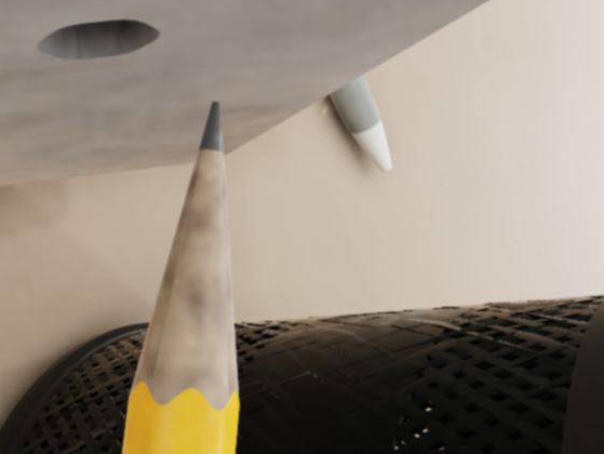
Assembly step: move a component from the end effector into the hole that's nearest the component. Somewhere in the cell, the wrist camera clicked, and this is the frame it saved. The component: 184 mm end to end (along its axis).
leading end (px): x=216, y=101
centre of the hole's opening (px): x=99, y=41
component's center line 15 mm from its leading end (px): x=193, y=314
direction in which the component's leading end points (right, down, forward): [0.10, -0.97, 0.23]
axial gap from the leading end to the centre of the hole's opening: 4 mm
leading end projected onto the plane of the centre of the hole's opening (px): x=208, y=52
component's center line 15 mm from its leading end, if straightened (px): x=250, y=312
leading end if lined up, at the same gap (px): x=106, y=96
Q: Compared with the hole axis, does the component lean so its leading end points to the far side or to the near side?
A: far side
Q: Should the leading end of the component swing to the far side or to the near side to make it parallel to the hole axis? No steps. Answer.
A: near side
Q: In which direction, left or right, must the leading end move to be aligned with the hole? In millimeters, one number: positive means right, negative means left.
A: -7
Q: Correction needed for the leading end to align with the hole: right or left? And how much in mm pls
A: 7 mm left
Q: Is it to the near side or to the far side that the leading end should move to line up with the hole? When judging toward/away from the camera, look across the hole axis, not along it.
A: near side
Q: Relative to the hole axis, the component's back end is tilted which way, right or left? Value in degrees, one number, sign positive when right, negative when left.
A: -14.9
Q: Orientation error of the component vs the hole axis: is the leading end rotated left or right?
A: right
